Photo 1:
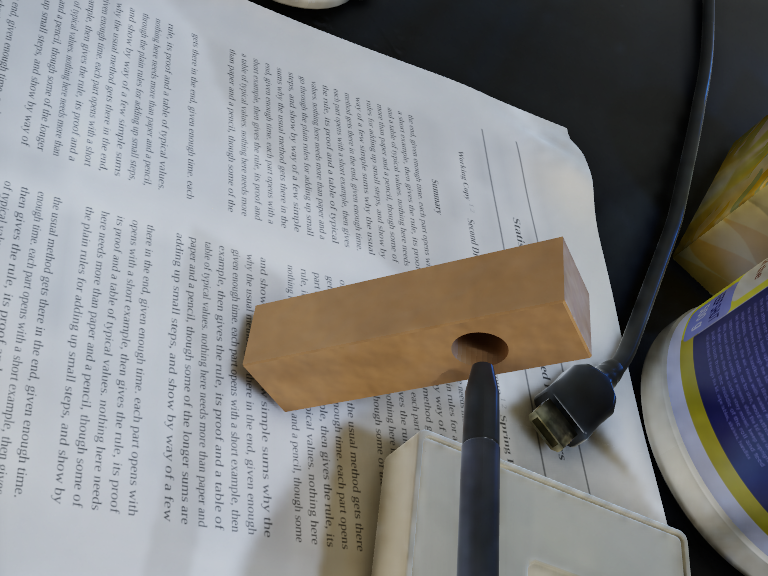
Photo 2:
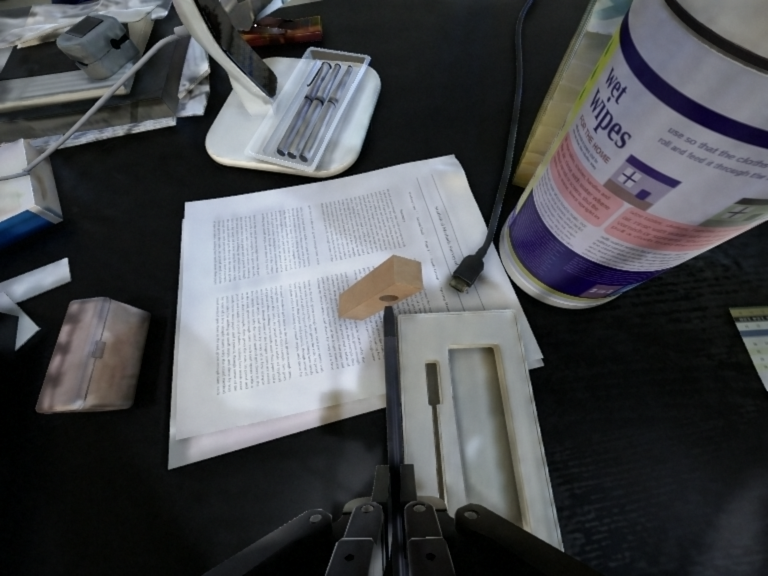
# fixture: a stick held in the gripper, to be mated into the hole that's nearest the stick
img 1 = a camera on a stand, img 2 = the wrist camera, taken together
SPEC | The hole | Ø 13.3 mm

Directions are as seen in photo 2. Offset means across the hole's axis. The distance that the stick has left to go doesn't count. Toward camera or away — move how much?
2 mm away from the camera.
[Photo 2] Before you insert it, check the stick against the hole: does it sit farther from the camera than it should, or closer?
Closer
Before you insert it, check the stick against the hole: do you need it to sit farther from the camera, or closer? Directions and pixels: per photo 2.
Farther
